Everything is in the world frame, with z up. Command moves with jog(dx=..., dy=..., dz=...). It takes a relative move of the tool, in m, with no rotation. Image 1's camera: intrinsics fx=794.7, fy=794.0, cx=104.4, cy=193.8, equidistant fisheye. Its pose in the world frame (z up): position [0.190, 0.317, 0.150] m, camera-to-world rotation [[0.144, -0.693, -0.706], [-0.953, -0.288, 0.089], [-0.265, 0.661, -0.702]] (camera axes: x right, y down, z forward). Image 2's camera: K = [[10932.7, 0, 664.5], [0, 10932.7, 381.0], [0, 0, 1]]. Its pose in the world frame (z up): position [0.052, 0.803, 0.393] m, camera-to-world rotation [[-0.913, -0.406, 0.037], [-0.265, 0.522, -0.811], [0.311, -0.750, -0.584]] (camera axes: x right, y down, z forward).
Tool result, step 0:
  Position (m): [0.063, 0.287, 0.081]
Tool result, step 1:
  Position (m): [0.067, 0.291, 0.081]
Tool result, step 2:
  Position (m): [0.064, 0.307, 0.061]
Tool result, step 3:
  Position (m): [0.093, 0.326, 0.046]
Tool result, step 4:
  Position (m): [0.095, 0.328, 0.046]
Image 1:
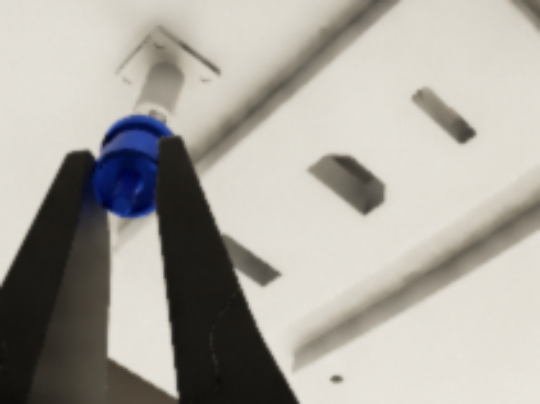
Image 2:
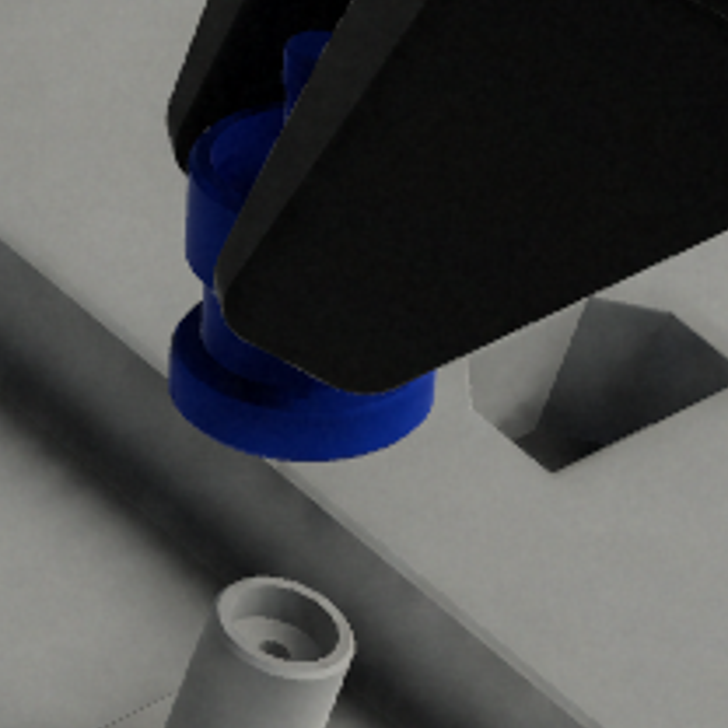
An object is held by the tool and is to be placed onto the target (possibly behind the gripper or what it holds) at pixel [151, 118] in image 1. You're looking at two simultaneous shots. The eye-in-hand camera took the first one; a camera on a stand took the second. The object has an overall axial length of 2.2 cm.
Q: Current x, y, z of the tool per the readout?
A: [0.095, 0.328, 0.046]
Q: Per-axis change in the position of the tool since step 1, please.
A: [0.028, 0.037, -0.035]
